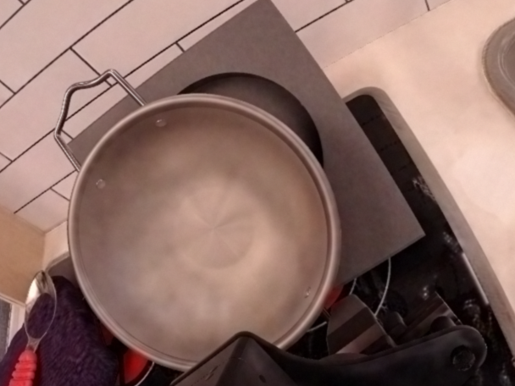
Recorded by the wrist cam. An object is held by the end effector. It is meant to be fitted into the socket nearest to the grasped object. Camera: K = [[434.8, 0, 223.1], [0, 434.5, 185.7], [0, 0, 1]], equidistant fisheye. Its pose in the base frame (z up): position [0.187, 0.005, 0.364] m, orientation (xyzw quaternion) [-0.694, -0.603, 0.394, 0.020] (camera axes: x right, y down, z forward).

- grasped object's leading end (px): (213, 228)
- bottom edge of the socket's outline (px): (230, 253)
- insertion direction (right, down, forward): [0.25, -0.06, 0.97]
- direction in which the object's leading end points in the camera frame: [0.22, -0.05, 0.97]

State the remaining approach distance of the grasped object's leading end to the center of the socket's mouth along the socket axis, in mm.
Can't tell exactly from nearly end-on: about 1 to 20 mm. A look from the side would help.
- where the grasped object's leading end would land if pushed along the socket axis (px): (220, 224)
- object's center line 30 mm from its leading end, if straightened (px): (189, 241)

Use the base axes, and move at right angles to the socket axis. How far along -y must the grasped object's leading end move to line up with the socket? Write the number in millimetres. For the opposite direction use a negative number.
-12

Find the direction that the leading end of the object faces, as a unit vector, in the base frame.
[-0.60, -0.23, -0.76]

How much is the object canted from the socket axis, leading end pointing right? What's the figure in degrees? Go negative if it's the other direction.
-1

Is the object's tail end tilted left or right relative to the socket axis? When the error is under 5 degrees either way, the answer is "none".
none

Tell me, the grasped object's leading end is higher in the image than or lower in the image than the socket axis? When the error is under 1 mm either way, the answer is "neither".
lower

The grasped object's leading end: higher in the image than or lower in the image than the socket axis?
lower

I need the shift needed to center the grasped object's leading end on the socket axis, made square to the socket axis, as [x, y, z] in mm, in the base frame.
[-20.0, 12.2, 12.7]
